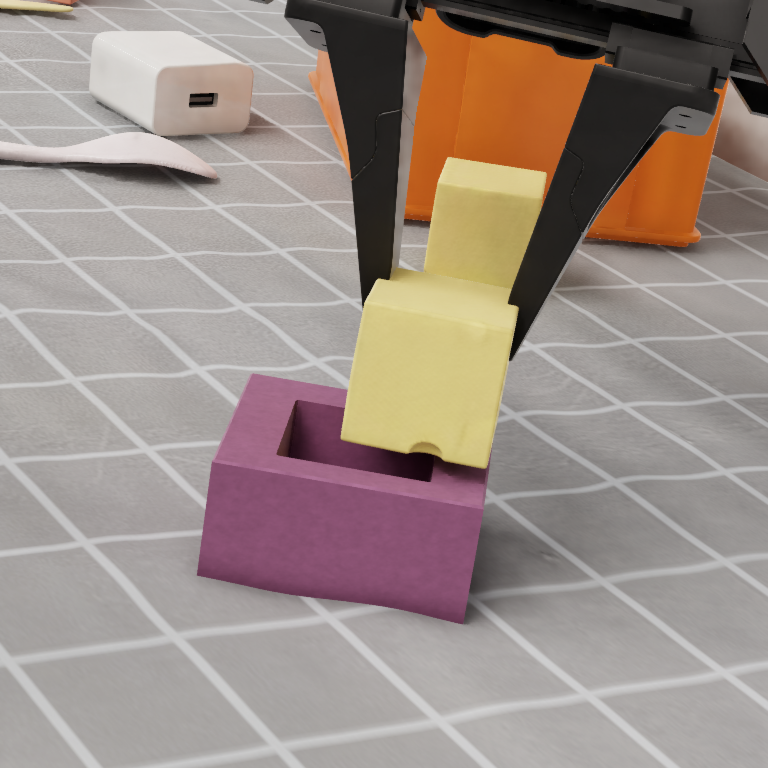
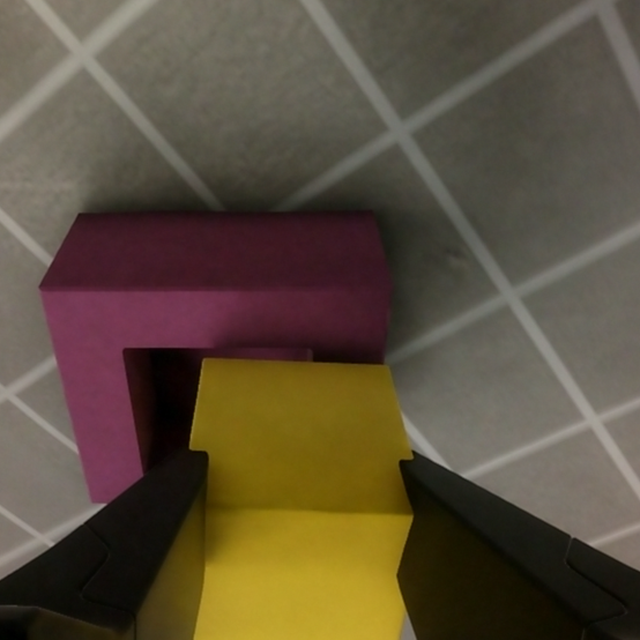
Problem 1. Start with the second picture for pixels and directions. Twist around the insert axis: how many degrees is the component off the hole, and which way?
2.9°, clockwise
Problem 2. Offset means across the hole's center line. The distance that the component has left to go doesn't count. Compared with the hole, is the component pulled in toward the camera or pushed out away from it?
Pulled in
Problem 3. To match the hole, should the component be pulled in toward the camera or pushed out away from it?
Pushed out
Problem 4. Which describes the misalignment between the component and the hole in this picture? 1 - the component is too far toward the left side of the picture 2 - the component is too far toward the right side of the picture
2
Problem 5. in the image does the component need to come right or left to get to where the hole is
left
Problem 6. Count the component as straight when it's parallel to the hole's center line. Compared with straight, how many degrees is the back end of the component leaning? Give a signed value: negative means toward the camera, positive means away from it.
-3.8°
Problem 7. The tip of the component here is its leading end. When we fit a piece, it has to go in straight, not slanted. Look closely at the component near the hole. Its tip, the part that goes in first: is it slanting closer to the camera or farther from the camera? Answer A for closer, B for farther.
B
